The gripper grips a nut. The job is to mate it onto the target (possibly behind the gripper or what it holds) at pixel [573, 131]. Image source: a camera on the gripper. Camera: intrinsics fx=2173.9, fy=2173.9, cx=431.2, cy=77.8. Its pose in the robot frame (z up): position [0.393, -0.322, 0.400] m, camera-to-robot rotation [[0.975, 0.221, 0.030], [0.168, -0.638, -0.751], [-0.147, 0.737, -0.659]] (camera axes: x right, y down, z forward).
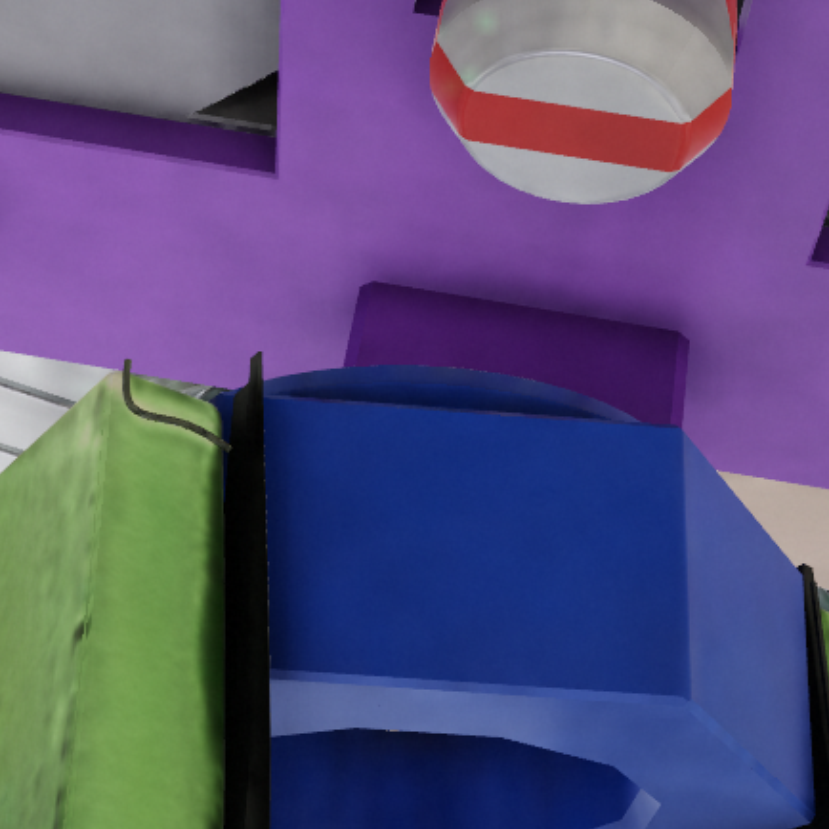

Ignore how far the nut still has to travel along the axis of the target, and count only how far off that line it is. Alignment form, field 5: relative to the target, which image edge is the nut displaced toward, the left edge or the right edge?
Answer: Left edge

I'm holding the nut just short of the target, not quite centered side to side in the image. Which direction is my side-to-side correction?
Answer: Rightward.

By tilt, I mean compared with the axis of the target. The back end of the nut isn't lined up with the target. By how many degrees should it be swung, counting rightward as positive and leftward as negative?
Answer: -7°

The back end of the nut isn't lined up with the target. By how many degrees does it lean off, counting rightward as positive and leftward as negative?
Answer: +7°

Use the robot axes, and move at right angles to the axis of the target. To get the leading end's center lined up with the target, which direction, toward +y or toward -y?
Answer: +y

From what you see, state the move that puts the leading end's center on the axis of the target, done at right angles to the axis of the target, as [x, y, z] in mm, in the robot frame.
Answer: [4.1, 8.8, 0.0]

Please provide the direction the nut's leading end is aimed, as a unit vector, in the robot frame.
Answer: [-0.13, 0.12, -0.98]

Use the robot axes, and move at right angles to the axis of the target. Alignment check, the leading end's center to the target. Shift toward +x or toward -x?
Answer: +x

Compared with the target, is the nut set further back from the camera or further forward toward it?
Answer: Further back

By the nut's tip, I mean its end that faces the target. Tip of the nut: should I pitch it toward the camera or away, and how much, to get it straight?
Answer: Away, 8°

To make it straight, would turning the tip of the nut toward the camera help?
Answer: No
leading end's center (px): (418, 479)
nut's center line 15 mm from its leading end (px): (405, 784)
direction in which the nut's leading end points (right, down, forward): [0.04, -0.83, 0.56]
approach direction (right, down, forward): [0.15, -0.74, 0.66]
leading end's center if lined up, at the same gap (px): (535, 404)
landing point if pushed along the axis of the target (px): (465, 215)
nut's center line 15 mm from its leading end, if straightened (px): (368, 765)
